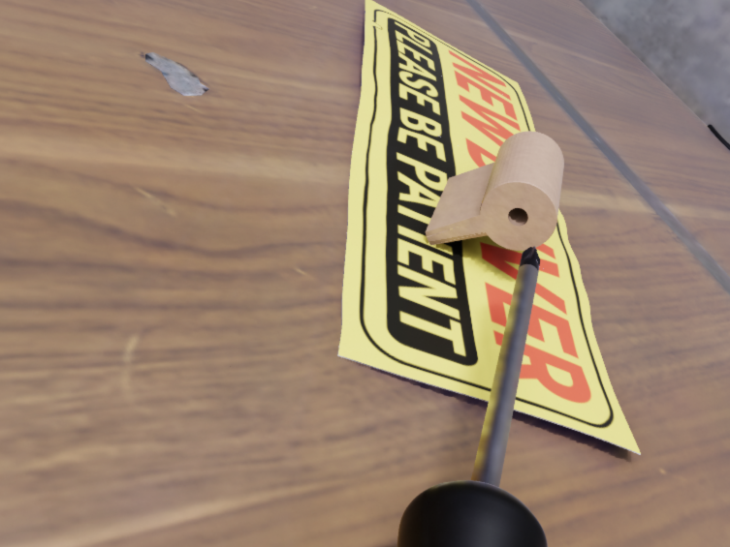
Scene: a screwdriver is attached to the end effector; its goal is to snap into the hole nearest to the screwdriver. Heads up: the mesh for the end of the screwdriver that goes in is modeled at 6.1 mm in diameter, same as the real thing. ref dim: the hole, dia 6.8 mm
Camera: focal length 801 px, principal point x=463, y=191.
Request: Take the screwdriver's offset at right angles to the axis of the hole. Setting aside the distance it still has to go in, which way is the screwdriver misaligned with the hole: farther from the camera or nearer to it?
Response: Nearer
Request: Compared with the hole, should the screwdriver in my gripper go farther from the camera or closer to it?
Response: It should go farther from the camera.
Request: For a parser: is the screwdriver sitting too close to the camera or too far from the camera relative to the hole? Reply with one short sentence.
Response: It is too close to the camera.
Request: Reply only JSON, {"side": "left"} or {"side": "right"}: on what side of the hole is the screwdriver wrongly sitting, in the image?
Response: {"side": "right"}
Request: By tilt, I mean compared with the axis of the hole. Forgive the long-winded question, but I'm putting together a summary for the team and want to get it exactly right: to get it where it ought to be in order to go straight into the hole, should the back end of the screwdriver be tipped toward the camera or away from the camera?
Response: Toward
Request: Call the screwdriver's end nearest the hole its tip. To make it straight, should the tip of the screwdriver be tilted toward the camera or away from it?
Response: The tip should be tilted 2° away from the camera.
